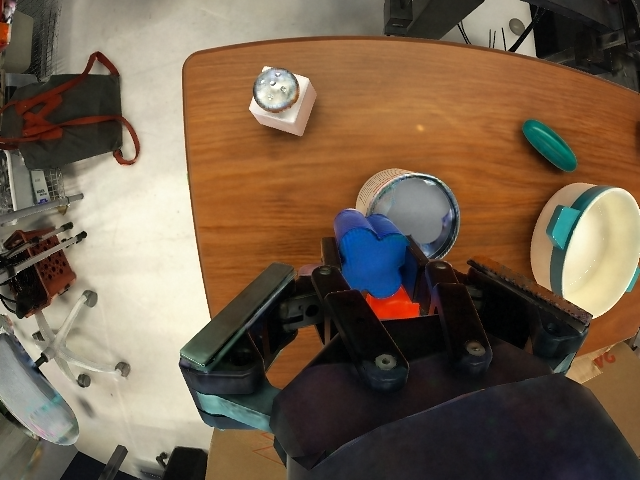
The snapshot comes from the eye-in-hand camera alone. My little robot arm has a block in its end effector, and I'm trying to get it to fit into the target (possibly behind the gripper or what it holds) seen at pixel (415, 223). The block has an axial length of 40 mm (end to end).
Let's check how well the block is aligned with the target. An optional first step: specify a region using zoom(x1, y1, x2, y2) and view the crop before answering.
zoom(230, 30, 540, 340)
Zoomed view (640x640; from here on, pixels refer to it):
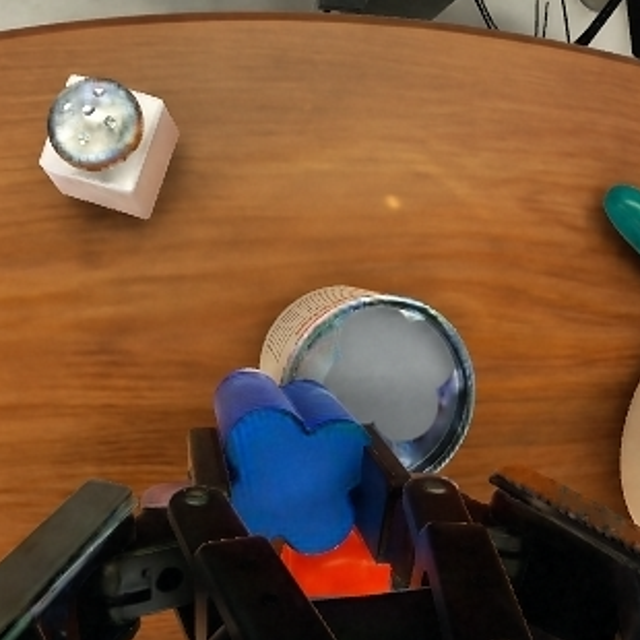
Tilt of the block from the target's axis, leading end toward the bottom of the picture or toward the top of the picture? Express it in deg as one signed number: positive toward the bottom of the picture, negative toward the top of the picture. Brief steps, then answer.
Leading end at (268, 432)
30 mm back along its center line: (286, 470)
If it were straight, that would be at (283, 464)
The difference has a component of 5.9 px toward the bottom of the picture
At about 3.71 px/mm, that's 5.9 / 3.71 = 1.6 mm
Its rear end leans asin(1.6 / 30) = 3° that way, so its leading end points toward the top of the picture
Final answer: -3
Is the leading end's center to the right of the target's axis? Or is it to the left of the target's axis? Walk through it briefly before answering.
Leading end at (268, 432), target at (381, 399)
Gap along the axis ≈ 2.7 mm
Pushed straight in, it lands at (267, 430)
Its miss has a component of 113.0 px to the left
Scale that way ≈ 3.18 px/mm
Offset = 113.0 / 3.18 = 35.5 mm
Final answer: left
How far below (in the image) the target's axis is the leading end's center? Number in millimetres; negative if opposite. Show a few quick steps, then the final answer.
Leading end at (268, 432), target at (381, 399)
Gap along the axis ≈ 2.7 mm
Pushed straight in, it lands at (267, 430)
Its miss has a component of 31.2 px toward the bottom of the picture
Scale that way ≈ 3.19 px/mm
Offset = 31.2 / 3.19 = 9.8 mm
Final answer: 9.8
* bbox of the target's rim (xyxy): [290, 306, 466, 487]
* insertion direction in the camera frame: [0.00, -0.27, 0.96]
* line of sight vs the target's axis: 22°
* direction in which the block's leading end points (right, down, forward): [-0.04, -0.32, 0.95]
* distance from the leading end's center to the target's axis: 36.8 mm
